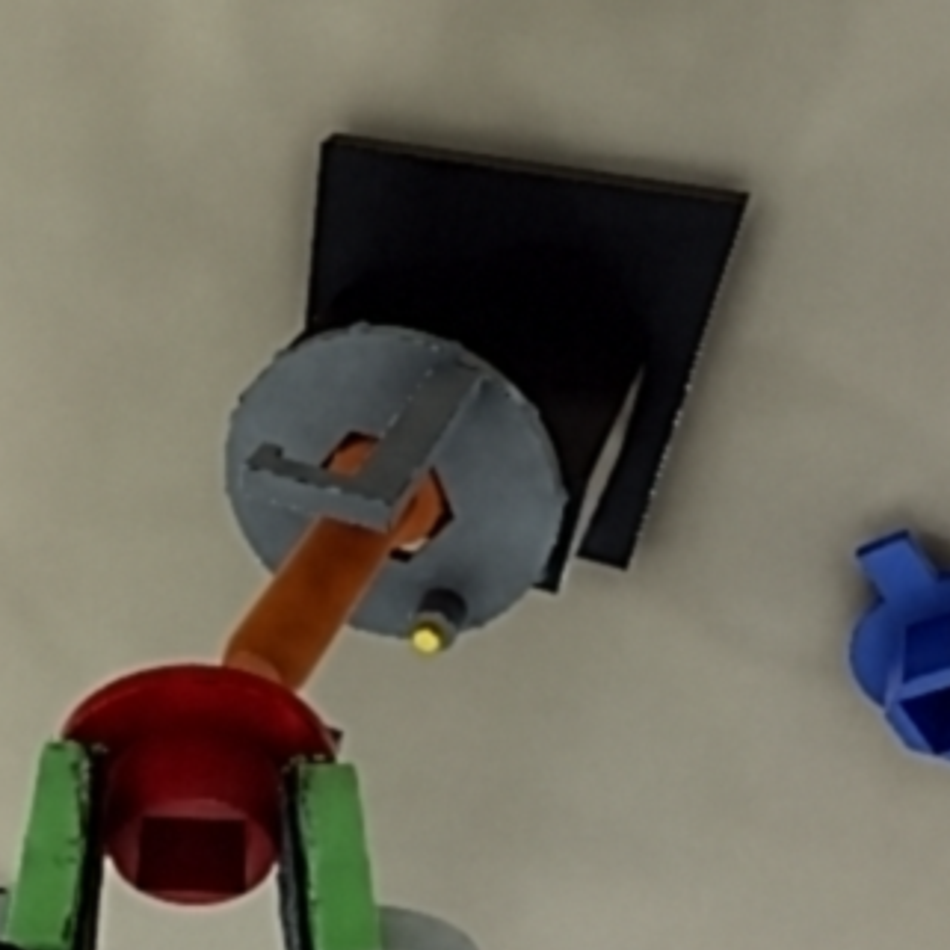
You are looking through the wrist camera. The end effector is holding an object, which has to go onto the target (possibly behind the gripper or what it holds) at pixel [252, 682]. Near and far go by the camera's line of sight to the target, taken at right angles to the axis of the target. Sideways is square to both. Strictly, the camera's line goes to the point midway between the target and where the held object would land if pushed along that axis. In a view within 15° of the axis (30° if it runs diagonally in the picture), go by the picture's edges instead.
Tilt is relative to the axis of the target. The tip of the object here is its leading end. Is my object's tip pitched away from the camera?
Yes.

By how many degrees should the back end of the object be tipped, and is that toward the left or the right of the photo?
22.9°, toward the left.

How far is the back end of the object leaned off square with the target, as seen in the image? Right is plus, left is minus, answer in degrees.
22.9°

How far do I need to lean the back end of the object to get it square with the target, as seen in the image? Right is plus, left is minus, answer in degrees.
-22.9°
